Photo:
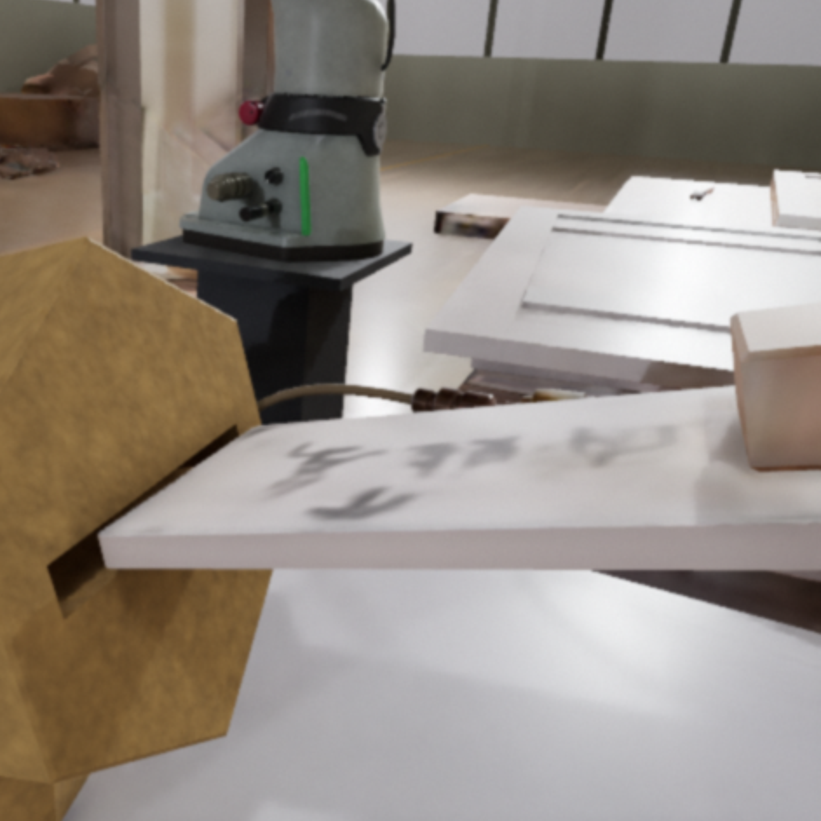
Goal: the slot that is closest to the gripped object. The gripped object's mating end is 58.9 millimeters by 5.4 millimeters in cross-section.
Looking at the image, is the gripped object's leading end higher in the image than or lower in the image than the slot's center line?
higher

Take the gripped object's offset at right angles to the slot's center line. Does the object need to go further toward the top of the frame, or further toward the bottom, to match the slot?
Further toward the bottom

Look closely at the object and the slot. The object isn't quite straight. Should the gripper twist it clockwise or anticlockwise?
anticlockwise

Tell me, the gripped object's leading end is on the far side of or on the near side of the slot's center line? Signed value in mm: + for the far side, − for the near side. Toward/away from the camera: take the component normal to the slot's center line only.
+3.8

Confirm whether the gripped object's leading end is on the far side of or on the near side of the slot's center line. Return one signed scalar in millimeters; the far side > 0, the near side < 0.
+3.8
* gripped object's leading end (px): [189, 485]
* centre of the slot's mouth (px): [164, 505]
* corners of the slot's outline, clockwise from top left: [46, 565], [236, 423], [246, 463], [64, 620]
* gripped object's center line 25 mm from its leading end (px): [312, 480]
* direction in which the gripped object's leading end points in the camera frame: [-0.88, 0.08, 0.46]
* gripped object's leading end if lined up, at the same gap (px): [177, 504]
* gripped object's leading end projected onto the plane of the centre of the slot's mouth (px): [175, 486]
